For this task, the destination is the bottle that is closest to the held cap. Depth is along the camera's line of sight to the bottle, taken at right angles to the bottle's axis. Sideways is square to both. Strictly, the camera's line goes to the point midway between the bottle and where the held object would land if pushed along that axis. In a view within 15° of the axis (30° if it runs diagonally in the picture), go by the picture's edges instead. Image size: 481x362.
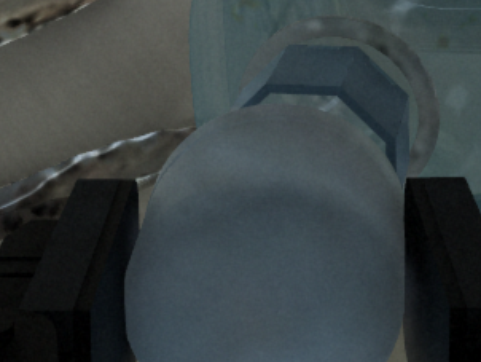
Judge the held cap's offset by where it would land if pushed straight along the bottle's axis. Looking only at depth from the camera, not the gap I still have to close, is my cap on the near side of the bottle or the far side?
It's on the near side.

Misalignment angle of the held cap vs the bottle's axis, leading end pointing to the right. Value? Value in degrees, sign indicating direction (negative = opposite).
-12

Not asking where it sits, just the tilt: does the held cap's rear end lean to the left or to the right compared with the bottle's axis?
Right

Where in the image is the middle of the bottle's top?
[306, 170]

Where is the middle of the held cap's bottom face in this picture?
[277, 219]

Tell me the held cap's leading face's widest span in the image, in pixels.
257 px

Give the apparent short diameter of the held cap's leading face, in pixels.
227 px

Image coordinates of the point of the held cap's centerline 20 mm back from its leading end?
[278, 312]

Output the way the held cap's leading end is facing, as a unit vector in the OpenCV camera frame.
[-0.01, -0.30, 0.96]

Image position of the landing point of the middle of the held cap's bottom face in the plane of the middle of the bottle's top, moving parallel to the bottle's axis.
[308, 148]
